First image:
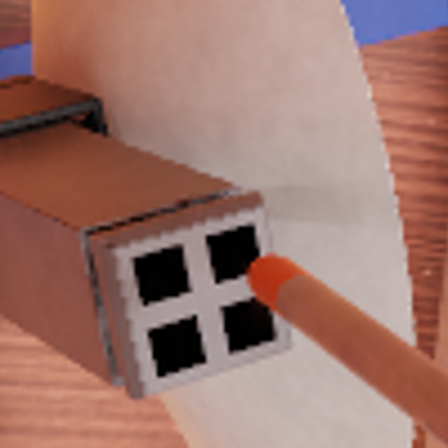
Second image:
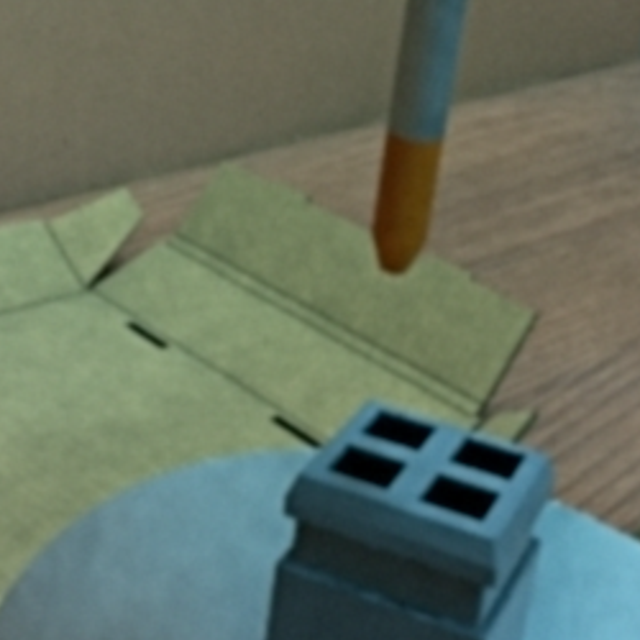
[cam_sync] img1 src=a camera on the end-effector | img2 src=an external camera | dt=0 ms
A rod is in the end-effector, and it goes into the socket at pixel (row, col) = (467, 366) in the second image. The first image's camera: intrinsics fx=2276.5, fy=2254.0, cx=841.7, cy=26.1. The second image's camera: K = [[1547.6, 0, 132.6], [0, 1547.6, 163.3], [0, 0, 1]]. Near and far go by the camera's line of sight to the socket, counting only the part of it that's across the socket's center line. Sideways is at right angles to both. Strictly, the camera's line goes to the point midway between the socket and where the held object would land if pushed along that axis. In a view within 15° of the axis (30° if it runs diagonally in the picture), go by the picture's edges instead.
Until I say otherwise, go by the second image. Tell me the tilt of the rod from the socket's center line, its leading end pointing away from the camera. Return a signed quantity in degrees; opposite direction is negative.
4
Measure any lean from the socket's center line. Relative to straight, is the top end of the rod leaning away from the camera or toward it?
It leans 4 degrees toward the camera.
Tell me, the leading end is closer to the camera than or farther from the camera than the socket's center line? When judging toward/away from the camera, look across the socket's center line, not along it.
farther
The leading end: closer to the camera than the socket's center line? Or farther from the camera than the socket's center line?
farther
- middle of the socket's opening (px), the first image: (161, 275)
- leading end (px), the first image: (260, 269)
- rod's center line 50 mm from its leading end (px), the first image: (421, 389)
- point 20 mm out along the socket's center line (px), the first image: (218, 308)
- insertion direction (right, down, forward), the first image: [-0.56, -0.09, 0.83]
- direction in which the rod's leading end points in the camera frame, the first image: [-0.51, -0.13, 0.85]
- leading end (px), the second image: (393, 270)
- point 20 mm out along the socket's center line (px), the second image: (395, 268)
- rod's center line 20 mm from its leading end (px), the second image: (425, 66)
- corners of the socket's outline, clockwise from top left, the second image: (347, 443), (409, 463), (386, 492), (323, 471)
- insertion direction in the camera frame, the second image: [-0.08, 0.94, 0.34]
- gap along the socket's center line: 17.0 mm
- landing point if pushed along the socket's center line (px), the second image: (369, 432)
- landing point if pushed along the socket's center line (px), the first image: (210, 243)
